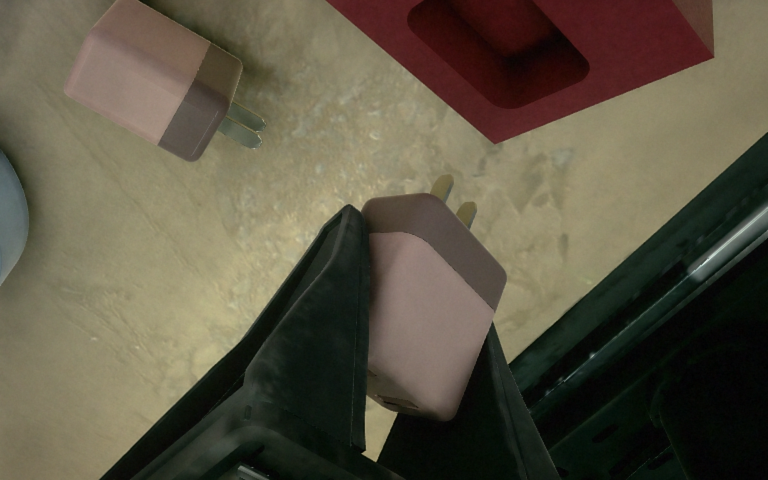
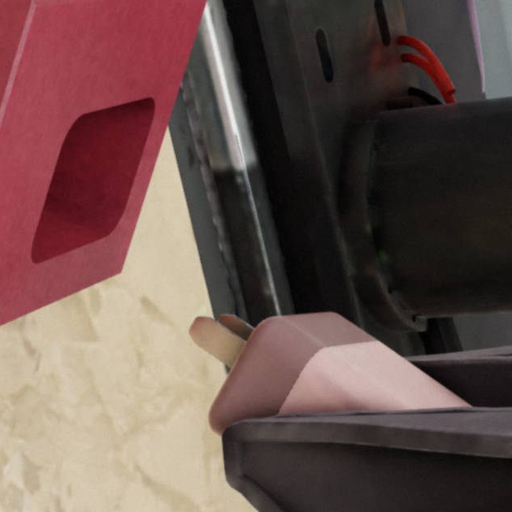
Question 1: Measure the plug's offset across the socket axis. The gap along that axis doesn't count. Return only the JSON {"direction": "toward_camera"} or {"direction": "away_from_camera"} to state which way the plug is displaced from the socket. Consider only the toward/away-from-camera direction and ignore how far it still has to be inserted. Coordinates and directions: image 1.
{"direction": "away_from_camera"}
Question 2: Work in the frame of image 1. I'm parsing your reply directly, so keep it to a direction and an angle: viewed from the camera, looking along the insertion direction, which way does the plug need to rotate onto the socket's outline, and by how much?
counterclockwise 7°
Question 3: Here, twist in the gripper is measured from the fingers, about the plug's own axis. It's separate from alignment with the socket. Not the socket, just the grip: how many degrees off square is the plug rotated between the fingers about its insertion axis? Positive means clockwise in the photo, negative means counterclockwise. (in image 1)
12°
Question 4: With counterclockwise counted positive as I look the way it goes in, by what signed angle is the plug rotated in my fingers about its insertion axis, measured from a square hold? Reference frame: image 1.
-12°
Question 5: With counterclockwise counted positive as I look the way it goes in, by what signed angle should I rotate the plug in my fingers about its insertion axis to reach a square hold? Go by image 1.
12°
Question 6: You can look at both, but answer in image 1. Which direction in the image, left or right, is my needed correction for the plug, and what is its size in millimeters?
Right, 4.4 mm
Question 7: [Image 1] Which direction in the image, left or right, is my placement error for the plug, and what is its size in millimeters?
Left, 4.4 mm
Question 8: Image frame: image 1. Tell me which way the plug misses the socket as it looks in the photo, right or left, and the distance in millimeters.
Left, 4.4 millimeters
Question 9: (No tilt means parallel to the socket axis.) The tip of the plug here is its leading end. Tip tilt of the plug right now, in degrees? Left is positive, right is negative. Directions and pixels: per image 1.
-11°
